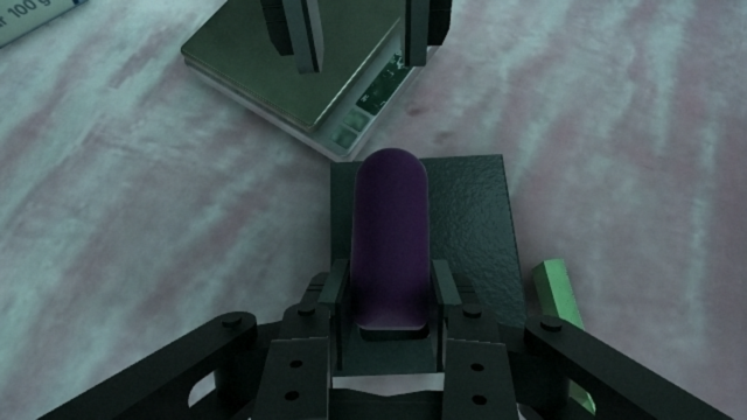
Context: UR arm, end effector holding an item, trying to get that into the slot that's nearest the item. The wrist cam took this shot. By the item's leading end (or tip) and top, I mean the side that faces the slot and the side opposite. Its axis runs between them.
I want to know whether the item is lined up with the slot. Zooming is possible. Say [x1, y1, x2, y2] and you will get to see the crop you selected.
[210, 90, 540, 420]
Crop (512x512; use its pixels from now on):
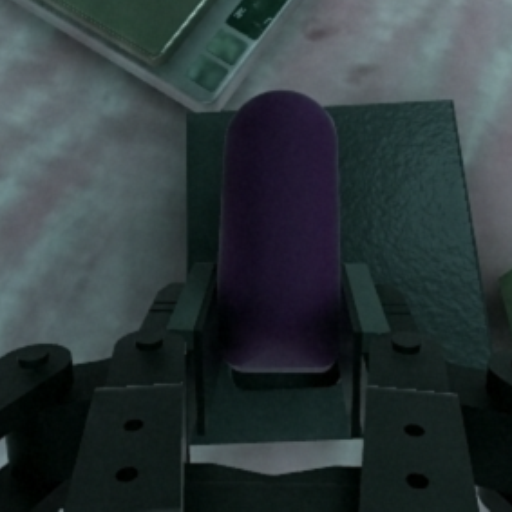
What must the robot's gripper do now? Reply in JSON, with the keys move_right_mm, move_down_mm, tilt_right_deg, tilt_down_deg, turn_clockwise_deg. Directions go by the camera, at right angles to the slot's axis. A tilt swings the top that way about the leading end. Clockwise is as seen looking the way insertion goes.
{"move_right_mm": 0.0, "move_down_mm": 1.8, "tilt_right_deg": 1, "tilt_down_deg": 0, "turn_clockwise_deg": -3}
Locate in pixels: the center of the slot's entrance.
[281, 263]
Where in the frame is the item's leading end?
[281, 247]
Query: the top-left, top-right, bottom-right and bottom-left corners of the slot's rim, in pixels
[223, 155], [327, 150], [346, 386], [229, 391]
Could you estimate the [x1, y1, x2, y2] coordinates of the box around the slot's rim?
[223, 150, 346, 391]
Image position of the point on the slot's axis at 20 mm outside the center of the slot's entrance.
[281, 245]
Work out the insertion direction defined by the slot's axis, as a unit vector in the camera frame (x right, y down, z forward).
[0.04, 0.34, 0.94]
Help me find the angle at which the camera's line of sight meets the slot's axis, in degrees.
13°
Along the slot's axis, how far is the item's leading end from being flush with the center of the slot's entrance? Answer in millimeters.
Hard to tell from nearly end-on: probably 3 to 22 mm. A side view would settle it.
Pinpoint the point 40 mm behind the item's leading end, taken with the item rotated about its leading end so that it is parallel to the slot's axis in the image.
[281, 199]
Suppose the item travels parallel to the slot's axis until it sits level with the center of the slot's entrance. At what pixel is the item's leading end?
[281, 257]
